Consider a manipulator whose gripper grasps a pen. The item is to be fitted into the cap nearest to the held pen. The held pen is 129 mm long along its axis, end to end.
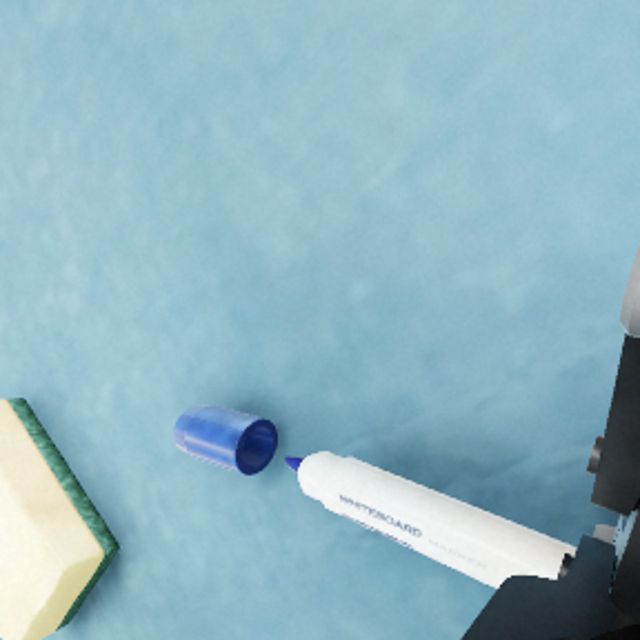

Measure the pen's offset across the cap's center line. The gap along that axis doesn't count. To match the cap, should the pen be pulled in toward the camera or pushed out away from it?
Pushed out

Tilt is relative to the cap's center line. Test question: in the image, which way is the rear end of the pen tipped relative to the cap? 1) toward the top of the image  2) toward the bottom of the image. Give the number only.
2
